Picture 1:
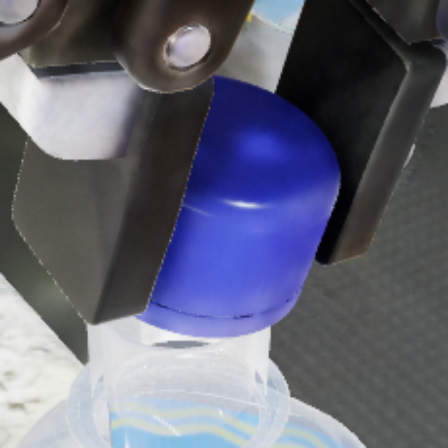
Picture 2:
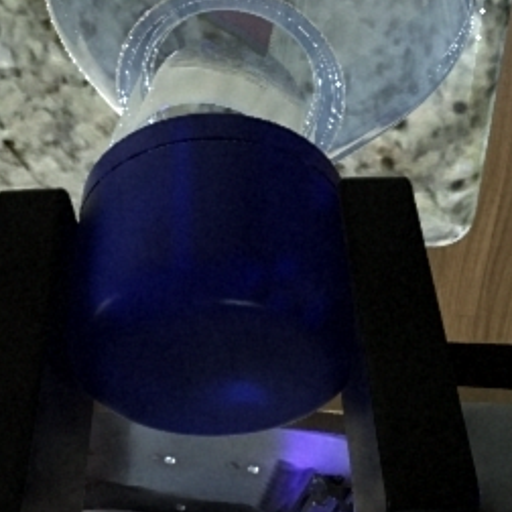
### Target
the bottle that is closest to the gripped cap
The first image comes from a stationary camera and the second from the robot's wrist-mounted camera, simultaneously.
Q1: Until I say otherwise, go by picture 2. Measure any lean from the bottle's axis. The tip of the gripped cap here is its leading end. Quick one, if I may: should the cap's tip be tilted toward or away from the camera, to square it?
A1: Away
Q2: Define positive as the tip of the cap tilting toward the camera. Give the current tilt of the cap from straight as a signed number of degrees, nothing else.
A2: 7.7
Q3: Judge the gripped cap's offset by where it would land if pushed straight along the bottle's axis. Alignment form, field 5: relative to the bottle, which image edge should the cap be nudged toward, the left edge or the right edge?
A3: Left edge
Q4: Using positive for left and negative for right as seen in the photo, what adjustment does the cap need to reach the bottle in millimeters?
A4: +2 mm
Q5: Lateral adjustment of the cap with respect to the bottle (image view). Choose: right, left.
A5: Left
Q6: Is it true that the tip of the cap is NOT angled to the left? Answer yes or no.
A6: no
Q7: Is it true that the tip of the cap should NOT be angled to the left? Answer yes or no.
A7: yes
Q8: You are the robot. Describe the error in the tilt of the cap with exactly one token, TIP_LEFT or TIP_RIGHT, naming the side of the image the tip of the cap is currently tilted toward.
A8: TIP_LEFT
